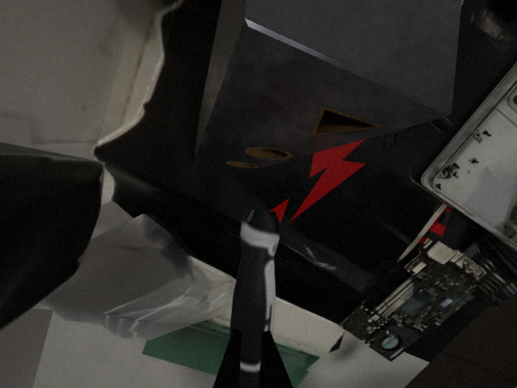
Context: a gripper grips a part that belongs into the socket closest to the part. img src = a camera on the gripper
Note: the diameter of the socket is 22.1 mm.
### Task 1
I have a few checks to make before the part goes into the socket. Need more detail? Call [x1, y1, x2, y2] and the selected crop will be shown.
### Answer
[80, 78, 390, 388]
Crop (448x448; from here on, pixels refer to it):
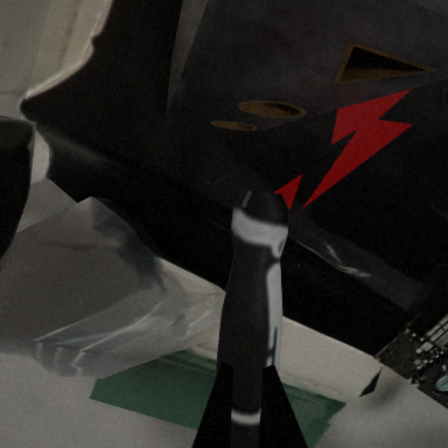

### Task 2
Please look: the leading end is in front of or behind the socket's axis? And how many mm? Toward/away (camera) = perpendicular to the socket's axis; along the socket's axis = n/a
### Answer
9 mm in front

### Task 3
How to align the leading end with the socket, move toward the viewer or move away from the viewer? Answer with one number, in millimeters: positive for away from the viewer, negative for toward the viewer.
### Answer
9

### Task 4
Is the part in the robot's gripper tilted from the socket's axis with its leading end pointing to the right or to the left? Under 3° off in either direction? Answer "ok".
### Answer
ok

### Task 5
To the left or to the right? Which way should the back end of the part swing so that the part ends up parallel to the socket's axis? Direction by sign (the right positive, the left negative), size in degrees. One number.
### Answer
-1

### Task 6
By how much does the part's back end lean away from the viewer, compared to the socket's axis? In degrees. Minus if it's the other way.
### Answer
-6

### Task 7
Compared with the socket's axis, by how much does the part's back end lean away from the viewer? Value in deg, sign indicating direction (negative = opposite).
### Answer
-6
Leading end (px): [262, 192]
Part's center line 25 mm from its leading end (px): [256, 264]
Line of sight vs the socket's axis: 77°
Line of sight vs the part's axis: 88°
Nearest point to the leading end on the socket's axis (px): [263, 190]
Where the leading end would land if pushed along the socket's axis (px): [272, 104]
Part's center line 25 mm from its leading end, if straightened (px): [255, 262]
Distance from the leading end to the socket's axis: 9 mm
